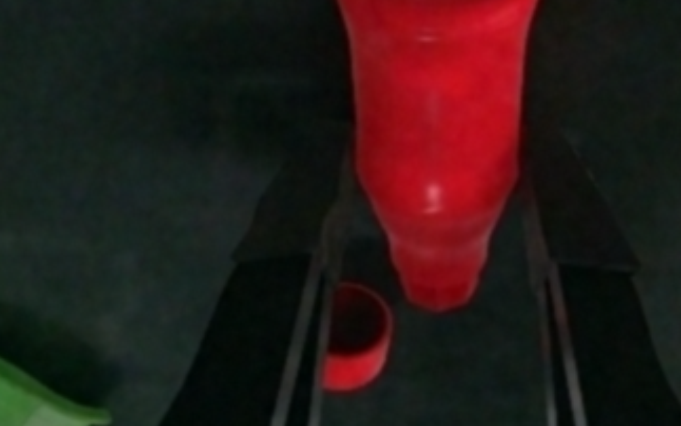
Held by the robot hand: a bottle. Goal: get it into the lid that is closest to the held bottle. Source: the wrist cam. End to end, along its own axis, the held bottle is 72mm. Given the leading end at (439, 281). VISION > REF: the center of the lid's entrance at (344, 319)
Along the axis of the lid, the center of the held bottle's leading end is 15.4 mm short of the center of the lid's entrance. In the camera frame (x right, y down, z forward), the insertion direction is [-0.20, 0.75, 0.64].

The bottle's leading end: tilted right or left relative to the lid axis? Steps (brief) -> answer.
Leading end at (439, 281)
50 mm back along its center line: (438, 82)
If it were straight, that would be at (489, 88)
The difference has a component of 50.8 px left
At about 6.04 px/mm, that's 50.8 / 6.04 = 8.4 mm
Its back end leans asin(8.4 / 50) = 10° that way, so its leading end points right
So: right

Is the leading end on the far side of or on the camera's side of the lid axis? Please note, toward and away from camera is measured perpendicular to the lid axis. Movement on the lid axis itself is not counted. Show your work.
Leading end at (439, 281), lid at (344, 319)
Gap along the axis ≈ 15.4 mm
Pushed straight in, it lands at (427, 326)
Its miss has a component of 8.0 px away from the camera
Scale that way ≈ 3.8 px/mm
Offset = 8.0 / 3.8 = 2.1 mm
So: far side
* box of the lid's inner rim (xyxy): [303, 287, 385, 353]
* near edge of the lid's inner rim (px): (336, 353)
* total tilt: 10°
